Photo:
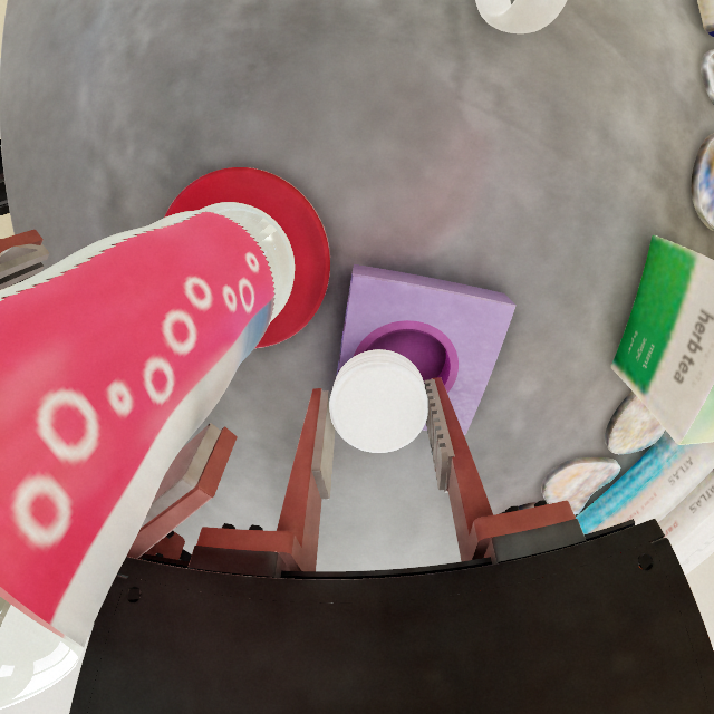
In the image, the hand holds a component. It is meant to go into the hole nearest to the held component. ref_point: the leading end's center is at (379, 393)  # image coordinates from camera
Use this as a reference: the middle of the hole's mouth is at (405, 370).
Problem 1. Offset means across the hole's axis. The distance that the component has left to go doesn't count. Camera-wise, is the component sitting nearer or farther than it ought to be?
farther
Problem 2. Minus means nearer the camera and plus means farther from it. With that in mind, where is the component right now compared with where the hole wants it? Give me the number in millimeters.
+3 mm
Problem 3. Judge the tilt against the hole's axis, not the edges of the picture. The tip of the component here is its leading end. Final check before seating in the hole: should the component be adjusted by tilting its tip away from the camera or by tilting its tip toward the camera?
It should be adjusted by tilting its tip 13° toward the camera.
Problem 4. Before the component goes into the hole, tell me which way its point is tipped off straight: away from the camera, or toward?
Away
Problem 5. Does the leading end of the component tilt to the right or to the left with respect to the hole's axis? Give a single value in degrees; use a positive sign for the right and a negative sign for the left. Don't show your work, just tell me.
0
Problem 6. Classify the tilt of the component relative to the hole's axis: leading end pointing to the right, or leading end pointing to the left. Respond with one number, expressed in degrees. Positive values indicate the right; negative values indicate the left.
0
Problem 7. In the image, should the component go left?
No
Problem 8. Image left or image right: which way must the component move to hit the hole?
Image right
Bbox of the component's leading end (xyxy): [333, 349, 424, 432]
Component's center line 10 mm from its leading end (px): (378, 402)
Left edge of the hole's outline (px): (359, 374)
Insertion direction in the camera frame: [0.04, -0.49, 0.87]
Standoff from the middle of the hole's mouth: 12 mm
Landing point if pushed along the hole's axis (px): (378, 378)
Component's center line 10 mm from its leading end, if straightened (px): (379, 406)
